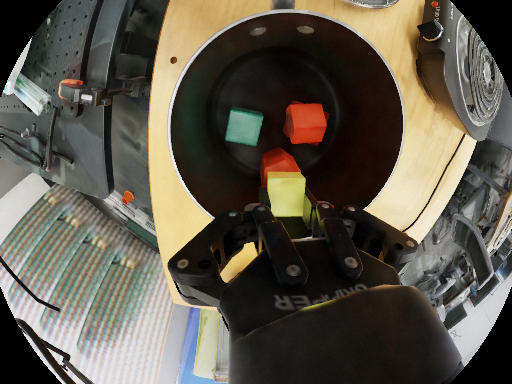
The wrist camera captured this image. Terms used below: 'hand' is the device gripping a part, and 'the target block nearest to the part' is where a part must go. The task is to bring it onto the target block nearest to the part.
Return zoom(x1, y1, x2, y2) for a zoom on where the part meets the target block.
zoom(220, 130, 320, 230)
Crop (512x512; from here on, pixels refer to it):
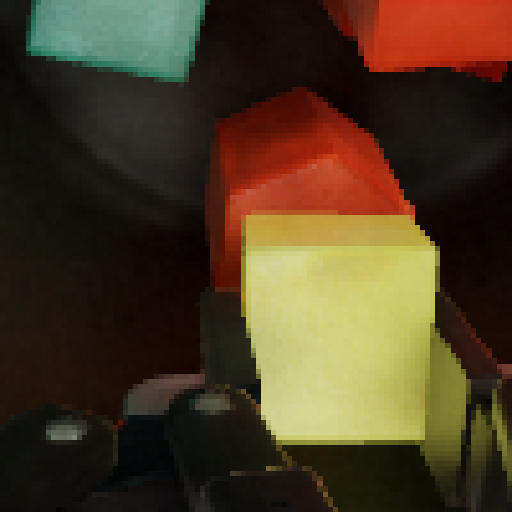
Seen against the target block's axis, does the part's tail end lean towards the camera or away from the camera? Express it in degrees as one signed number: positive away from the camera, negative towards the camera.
-16
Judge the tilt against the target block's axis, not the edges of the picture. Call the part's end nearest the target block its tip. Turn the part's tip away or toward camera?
toward
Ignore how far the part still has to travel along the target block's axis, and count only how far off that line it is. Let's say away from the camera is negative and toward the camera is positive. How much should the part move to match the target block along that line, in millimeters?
+2.7 mm
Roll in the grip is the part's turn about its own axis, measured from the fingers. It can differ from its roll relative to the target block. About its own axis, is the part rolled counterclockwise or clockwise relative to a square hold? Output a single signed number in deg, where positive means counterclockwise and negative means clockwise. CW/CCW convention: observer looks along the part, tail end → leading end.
1
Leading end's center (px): (325, 300)
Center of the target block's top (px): (314, 253)
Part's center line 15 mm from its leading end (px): (332, 324)
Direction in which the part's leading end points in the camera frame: [0.06, -0.29, 0.96]
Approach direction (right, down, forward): [-0.03, -0.53, 0.85]
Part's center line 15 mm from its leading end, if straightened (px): (338, 346)
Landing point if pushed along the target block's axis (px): (314, 266)
